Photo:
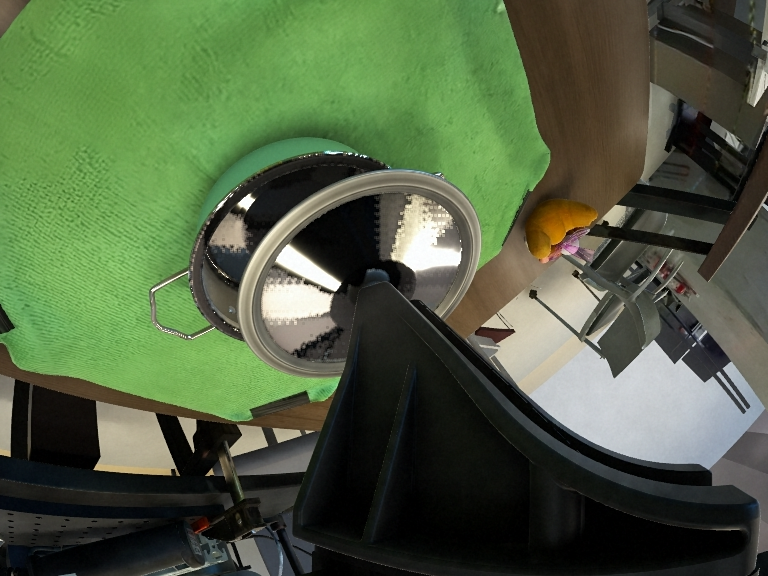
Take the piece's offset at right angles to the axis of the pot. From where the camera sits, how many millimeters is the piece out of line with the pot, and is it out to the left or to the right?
14.3 mm, to the right

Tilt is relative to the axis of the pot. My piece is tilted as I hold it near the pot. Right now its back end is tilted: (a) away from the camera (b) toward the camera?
b

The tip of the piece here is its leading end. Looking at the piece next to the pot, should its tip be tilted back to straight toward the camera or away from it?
Its tip should be tilted back toward the camera.
